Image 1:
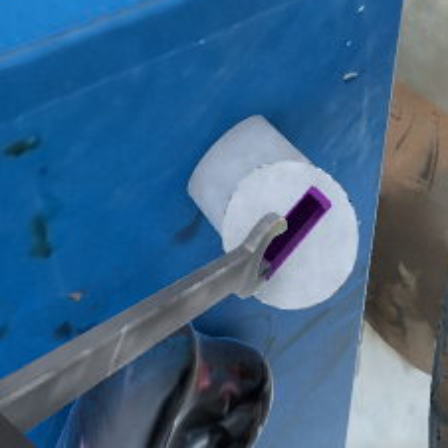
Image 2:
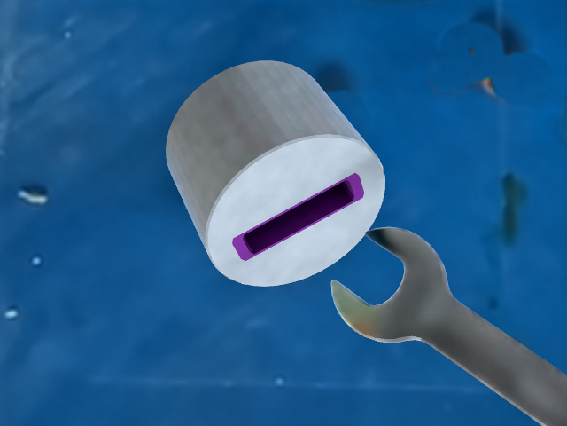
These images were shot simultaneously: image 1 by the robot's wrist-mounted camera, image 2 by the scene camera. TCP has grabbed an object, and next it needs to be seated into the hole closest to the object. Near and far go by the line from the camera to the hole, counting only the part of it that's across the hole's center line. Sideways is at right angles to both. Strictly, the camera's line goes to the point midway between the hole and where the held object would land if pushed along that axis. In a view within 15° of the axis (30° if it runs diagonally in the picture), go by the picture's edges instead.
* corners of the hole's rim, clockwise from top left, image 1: (309, 191), (326, 208), (269, 274), (252, 256)
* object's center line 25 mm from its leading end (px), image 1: (241, 265)

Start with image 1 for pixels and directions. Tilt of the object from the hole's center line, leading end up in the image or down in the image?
up

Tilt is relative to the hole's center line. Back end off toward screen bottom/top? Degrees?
Toward screen bottom, 7°
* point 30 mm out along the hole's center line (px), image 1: (291, 242)
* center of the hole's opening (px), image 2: (299, 217)

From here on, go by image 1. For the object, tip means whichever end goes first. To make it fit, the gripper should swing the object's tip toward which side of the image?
Left

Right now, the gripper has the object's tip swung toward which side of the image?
Right

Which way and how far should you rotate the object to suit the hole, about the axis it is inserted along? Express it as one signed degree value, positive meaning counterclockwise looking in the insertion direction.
-18°

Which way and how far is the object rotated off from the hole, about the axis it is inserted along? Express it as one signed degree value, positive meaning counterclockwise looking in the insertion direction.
+18°
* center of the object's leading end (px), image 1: (274, 245)
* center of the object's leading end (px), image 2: (350, 257)
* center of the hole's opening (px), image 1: (289, 232)
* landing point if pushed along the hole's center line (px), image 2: (320, 213)
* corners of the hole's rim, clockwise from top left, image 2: (241, 236), (348, 178), (355, 199), (251, 255)
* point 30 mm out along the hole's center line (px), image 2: (349, 297)
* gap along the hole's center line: 17.7 mm

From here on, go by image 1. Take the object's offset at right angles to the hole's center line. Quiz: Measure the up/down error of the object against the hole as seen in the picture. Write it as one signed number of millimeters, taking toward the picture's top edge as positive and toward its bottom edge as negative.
-2.4 mm
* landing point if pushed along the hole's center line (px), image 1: (274, 239)

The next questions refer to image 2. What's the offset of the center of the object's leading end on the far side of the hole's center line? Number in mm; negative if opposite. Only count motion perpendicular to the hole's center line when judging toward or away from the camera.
3.3

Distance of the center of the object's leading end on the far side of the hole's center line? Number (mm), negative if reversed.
3.3
